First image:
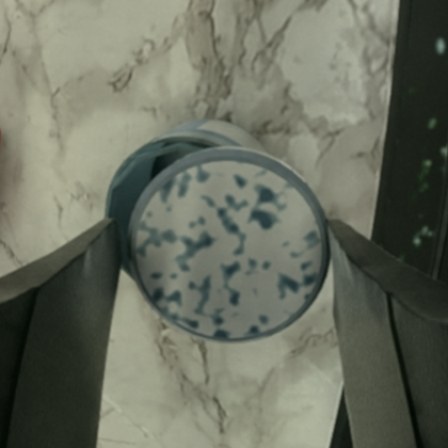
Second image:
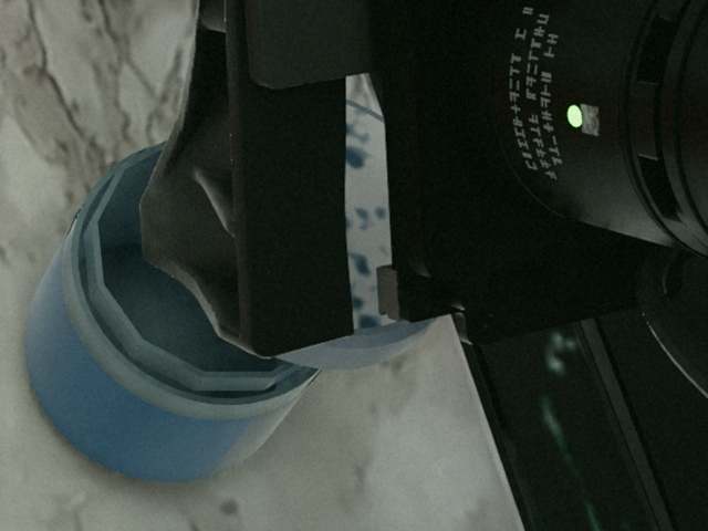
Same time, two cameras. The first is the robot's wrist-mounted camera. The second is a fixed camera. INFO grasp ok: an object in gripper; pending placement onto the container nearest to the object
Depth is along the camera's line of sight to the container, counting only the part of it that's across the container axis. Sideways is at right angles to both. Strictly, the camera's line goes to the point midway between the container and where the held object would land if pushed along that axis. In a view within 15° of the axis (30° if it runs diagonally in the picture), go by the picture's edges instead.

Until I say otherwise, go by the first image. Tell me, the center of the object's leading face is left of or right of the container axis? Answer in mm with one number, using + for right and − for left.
16.9

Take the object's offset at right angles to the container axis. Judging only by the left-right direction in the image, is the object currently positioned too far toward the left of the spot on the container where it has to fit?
No

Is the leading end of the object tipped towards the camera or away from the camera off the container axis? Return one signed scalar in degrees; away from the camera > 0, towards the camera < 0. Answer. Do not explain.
7

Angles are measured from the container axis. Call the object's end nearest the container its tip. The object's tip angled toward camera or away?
away
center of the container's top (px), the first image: (180, 230)
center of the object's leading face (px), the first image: (229, 244)
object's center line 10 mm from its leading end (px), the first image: (228, 253)
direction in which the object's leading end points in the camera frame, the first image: [-0.03, -0.14, 0.99]
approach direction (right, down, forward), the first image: [0.06, -0.23, 0.97]
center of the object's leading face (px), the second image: (308, 236)
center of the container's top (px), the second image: (223, 254)
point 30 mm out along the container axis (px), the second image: (263, 193)
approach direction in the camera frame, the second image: [-0.31, 0.41, 0.86]
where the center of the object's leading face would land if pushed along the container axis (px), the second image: (301, 246)
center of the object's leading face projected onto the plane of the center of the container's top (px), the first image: (231, 239)
